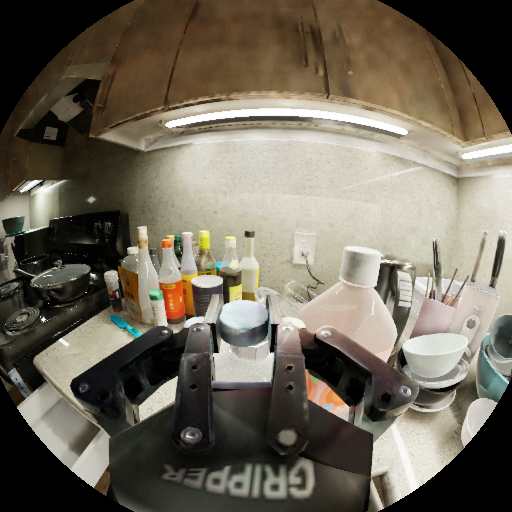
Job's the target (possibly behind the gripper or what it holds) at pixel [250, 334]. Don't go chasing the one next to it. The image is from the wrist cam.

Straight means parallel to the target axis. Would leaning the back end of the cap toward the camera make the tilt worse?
Yes
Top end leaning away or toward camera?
toward
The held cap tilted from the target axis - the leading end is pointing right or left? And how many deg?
0°
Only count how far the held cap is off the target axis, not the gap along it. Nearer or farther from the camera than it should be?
farther
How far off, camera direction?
2 mm too far from the camera.
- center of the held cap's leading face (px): [243, 330]
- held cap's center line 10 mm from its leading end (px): [243, 318]
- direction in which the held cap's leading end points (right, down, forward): [-0.03, 0.95, 0.31]
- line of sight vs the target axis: 53°
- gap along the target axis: 2 mm
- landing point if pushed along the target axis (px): [243, 332]
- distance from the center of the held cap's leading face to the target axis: 5 mm
